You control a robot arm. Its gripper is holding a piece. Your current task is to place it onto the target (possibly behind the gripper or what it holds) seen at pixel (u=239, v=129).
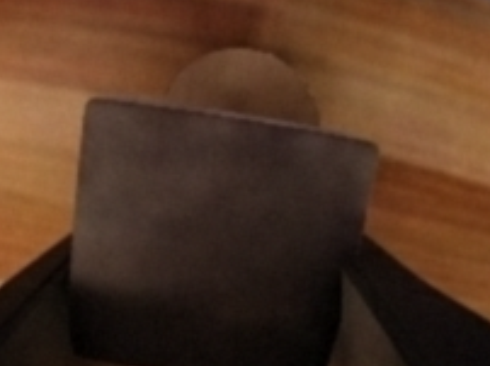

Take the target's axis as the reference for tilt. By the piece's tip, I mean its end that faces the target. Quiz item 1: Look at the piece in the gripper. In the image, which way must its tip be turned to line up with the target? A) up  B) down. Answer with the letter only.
A

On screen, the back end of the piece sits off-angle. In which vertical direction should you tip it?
Down

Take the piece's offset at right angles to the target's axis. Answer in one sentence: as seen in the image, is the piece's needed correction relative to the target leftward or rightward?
Its needed correction is rightward.

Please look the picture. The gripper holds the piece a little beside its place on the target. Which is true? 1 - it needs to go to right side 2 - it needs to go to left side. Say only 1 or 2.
1

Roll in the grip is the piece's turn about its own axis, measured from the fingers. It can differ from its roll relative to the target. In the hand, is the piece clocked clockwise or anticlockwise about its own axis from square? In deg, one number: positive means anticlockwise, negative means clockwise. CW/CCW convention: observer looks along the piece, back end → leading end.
-13

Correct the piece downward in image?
No
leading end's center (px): (215, 226)
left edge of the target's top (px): (157, 129)
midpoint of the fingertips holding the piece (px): (205, 214)
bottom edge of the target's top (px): (237, 208)
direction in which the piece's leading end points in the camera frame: [0.05, -0.23, 0.97]
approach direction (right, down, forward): [0.07, -0.30, 0.95]
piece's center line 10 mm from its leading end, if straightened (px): (209, 260)
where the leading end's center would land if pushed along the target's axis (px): (224, 173)
